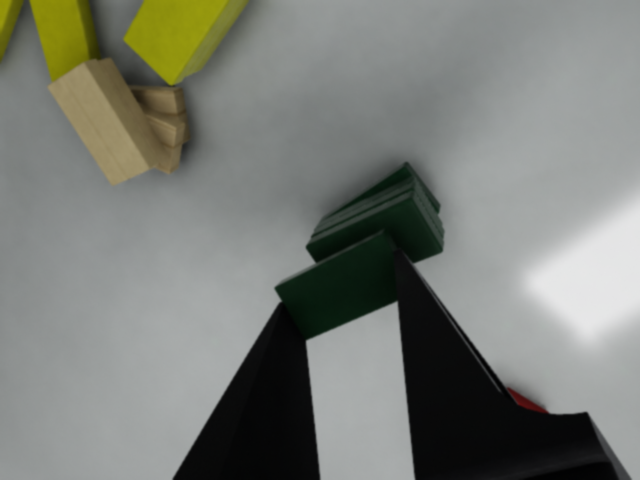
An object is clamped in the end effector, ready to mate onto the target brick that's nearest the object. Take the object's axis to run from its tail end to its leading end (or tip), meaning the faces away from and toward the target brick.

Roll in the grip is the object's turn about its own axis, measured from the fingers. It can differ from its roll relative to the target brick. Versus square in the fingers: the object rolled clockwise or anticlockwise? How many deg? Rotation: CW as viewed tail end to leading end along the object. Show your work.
Across its leading end, its midline runs from (330, 255) to (362, 309)
Square in the fingers, that would run from (331, 255) to (362, 309)
So it's rolled about 1° anticlockwise
So: Anticlockwise, 1 degree
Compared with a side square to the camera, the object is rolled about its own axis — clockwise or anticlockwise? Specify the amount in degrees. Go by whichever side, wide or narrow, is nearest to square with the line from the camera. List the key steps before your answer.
Across its leading end, its midline runs from (330, 255) to (362, 309)
Square to the camera, that would run from (320, 265) to (373, 300)
So it's rolled about 29° clockwise
So: Clockwise, 29 degrees
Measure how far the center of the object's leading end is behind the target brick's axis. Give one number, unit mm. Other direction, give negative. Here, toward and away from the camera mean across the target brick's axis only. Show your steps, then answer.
Leading end at (346, 282), target brick at (370, 250)
Gap along the axis ≈ 6.6 mm
Pushed straight on, it lands at (351, 272)
Its miss has a component of 27.7 px away from the viewer
Scale that way ≈ 2.44 px/mm
Offset = 27.7 / 2.44 = 11.4 mm
So: 11.4
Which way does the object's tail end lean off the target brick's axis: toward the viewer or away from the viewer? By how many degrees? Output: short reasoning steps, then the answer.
Leading end at (346, 282)
10 mm back along its center line: (339, 294)
If it were straight, that would be at (338, 300)
The difference has a component of 5.0 px toward the viewer
At about 2.46 px/mm, that's 5.0 / 2.46 = 2.0 mm
Its tail end leans asin(2.0 / 10) = 12° that way, so its leading end points away from the viewer
So: Toward, 12 degrees
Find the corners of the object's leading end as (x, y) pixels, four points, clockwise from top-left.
(280, 280), (386, 227), (418, 285), (311, 331)
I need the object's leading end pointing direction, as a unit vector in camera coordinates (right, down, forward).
[0.29, -0.29, 0.91]
